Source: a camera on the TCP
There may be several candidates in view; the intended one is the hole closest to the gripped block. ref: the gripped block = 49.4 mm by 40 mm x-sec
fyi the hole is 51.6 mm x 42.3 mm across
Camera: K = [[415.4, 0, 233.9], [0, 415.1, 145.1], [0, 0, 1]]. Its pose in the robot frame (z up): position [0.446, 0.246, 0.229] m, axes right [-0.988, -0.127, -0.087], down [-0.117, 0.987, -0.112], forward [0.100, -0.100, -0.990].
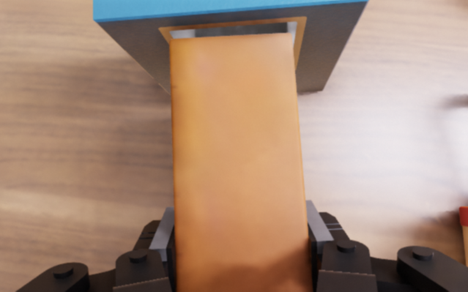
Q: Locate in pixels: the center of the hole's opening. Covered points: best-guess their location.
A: [238, 52]
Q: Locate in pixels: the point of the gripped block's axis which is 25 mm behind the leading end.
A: [234, 126]
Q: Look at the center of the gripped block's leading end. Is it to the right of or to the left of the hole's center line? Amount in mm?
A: Left, 2.9 mm
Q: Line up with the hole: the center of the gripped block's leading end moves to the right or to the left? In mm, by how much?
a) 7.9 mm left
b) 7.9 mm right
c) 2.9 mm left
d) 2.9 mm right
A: d
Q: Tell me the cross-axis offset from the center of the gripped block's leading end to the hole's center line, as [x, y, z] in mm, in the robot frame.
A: [-2.7, -0.5, -2.4]
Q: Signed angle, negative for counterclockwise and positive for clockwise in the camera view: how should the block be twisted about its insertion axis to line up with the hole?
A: -5°
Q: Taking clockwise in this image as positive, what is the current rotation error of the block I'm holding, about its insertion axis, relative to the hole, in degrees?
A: +5°
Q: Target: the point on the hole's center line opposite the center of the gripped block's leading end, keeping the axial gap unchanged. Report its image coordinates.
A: [238, 63]
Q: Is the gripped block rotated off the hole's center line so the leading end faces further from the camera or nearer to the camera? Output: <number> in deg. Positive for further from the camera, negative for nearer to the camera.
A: +3
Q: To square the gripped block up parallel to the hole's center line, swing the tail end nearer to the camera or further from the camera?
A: Further
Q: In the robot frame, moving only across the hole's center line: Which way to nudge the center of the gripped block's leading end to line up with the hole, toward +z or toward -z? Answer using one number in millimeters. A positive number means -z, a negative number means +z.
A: +2.4
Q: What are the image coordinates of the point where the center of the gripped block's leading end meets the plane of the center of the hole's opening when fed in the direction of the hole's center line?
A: [230, 51]
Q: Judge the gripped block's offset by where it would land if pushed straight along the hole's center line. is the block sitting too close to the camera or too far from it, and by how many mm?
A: too close to the camera, 2.2 mm
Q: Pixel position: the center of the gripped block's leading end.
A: [231, 62]
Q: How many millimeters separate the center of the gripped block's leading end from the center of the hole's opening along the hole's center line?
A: 4.4 mm
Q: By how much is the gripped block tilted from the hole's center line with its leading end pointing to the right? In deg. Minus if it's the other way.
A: -1
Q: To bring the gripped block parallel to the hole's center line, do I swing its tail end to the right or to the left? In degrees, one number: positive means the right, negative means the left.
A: -1
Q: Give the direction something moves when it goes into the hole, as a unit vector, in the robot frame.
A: [0.17, -0.99, 0.00]
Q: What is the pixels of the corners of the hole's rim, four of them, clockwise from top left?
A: [168, 31], [297, 21], [290, 68], [196, 74]
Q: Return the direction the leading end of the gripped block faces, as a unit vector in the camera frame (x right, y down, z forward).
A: [-0.05, -0.98, 0.17]
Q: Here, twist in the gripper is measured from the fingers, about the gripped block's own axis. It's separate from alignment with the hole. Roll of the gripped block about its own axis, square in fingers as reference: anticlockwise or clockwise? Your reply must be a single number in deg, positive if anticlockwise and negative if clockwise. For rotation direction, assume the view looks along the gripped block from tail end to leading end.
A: 0
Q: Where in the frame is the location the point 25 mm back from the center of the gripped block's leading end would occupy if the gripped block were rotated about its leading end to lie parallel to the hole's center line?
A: [233, 126]
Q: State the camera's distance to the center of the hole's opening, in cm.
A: 16.5 cm
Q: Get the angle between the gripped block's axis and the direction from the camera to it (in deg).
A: 69°
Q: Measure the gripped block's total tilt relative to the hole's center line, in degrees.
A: 3°
